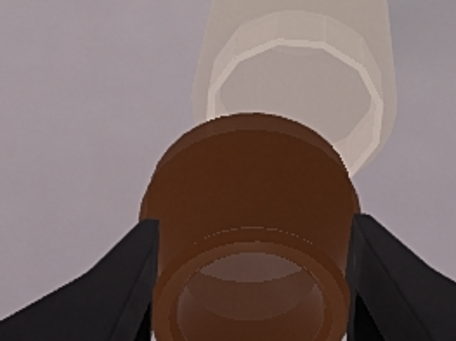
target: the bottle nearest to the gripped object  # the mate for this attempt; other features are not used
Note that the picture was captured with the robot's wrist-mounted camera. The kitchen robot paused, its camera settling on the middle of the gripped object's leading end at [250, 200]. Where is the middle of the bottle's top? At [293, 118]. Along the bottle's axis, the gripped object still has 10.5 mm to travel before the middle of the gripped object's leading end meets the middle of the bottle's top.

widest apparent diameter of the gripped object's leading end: 204 px
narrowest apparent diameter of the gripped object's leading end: 168 px
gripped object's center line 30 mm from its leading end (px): [251, 303]
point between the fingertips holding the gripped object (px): [254, 247]
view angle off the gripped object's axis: 34.6°
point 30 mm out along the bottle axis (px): [288, 206]
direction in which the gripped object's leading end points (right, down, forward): [-0.08, -0.41, 0.91]
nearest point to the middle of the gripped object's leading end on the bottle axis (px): [292, 146]
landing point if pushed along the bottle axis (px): [254, 170]
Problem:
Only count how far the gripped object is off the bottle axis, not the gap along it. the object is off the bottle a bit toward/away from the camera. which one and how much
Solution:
away, 13 mm
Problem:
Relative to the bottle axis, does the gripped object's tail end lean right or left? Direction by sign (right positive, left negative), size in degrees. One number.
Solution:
+3.8
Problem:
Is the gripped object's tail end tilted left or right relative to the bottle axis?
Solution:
right
